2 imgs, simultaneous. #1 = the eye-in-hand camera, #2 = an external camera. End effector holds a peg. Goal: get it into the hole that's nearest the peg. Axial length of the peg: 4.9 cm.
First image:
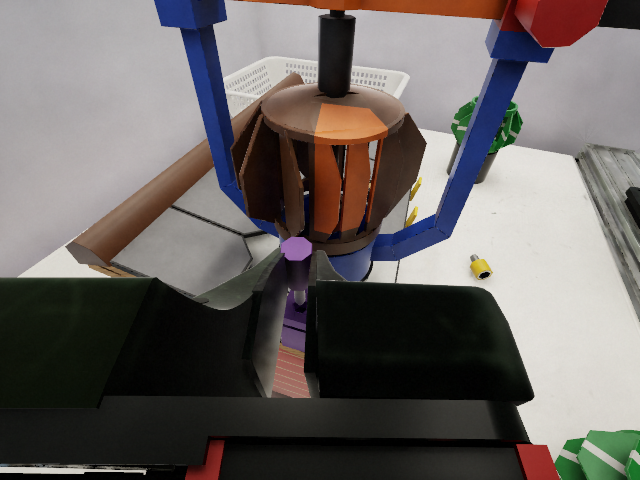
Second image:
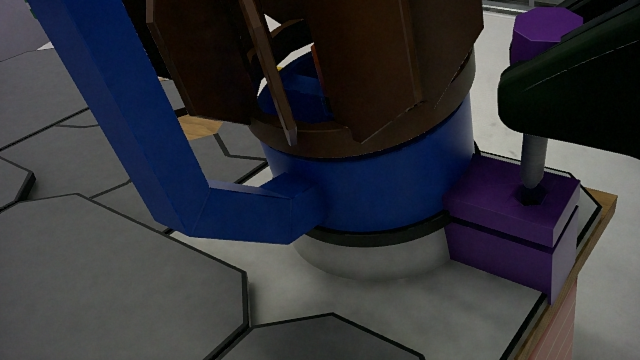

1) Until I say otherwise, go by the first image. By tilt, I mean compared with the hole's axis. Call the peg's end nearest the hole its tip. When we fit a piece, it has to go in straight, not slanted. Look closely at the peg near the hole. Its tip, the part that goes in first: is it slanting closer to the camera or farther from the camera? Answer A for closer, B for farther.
B
